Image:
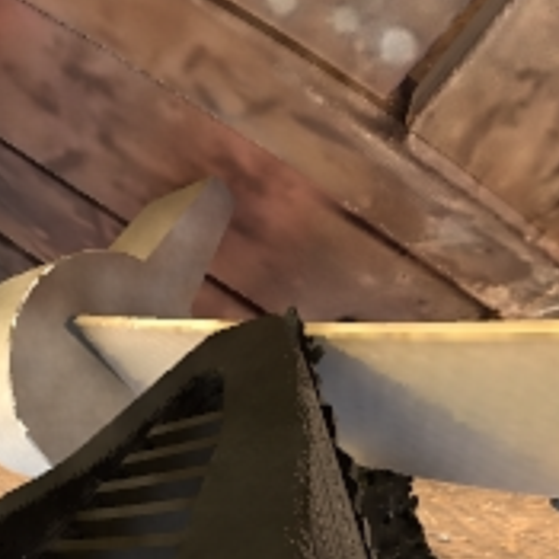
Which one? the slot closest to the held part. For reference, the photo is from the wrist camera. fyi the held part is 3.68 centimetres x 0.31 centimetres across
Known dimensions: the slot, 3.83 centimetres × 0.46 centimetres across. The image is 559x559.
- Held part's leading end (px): (119, 369)
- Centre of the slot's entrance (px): (118, 367)
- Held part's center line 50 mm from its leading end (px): (251, 391)
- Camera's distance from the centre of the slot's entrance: 16.1 cm
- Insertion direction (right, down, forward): [-0.65, 0.27, 0.71]
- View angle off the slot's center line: 36°
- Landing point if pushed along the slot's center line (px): (116, 369)
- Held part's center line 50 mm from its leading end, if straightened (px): (269, 349)
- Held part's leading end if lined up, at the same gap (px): (120, 367)
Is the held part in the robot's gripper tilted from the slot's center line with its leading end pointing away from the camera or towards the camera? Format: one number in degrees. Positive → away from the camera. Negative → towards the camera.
7
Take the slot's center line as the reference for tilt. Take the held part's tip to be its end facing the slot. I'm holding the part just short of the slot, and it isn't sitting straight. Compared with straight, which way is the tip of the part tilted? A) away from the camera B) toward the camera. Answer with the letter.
A
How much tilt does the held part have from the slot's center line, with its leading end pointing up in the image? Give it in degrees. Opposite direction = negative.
9
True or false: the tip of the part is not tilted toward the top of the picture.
False
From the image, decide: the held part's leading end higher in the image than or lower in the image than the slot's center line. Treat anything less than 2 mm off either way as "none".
none
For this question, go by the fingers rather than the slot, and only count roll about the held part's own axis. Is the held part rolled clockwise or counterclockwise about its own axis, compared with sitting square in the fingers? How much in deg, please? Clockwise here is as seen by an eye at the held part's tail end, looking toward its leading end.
Counterclockwise, 1°
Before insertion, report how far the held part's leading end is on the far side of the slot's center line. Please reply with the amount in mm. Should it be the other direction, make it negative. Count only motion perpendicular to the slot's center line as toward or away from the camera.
-0.5
